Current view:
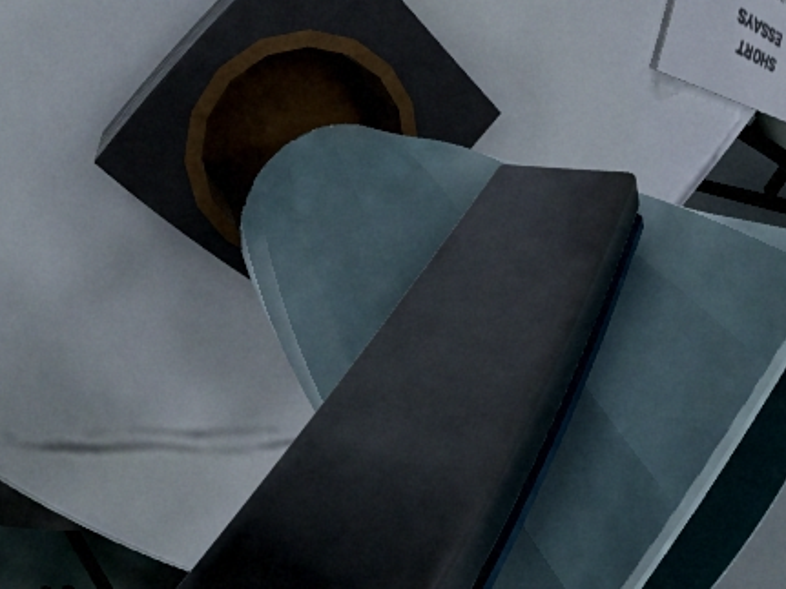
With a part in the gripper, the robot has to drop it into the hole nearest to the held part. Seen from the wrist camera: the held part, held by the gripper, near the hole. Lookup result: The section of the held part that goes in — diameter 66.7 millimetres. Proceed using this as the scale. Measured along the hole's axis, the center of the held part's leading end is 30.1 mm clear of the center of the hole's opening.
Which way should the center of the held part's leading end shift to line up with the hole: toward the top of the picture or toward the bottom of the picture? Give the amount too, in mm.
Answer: 11.0 mm up

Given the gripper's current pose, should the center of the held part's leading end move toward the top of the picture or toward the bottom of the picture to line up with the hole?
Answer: up

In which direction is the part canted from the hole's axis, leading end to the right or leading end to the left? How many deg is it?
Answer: 10° left

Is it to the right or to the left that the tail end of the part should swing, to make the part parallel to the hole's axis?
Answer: left

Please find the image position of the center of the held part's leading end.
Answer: (336, 222)

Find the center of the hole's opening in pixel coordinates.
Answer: (306, 153)

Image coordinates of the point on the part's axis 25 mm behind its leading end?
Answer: (381, 259)

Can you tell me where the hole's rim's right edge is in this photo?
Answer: (404, 135)

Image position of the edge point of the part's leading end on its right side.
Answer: (420, 195)

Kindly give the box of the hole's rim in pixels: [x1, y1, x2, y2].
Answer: [201, 46, 404, 249]

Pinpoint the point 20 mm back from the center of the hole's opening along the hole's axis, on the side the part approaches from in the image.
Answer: (323, 174)

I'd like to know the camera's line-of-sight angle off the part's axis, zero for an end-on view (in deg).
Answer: 36

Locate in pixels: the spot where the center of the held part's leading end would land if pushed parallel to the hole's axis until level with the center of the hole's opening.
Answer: (309, 184)

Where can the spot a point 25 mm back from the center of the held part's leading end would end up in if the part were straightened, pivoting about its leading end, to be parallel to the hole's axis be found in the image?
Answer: (366, 263)
